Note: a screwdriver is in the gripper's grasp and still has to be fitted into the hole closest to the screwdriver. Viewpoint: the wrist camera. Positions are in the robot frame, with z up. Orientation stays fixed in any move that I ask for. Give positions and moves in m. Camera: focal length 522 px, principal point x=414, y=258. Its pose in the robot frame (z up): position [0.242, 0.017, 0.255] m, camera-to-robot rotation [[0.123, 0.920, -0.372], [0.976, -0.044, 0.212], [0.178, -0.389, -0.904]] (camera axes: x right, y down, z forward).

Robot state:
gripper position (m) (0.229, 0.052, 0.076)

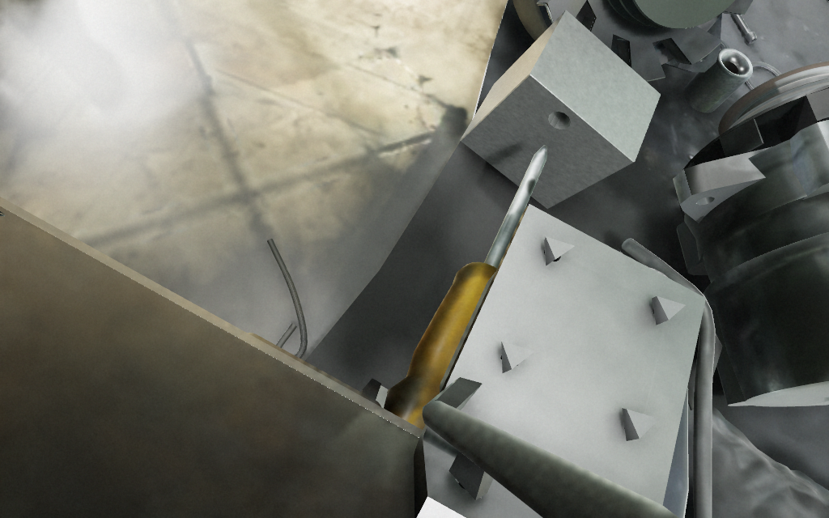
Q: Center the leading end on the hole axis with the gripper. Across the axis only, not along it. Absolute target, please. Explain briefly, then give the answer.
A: Now at (0.229, 0.052, 0.076)
Move by (0.000, 0.000, 0.002)
x: 0.229 + 0.000 = 0.229
y: 0.052 + 0.000 = 0.052
z: 0.076 + 0.002 = 0.078
Answer: (0.229, 0.052, 0.078)

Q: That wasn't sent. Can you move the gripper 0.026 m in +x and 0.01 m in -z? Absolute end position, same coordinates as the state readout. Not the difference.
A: (0.255, 0.052, 0.066)
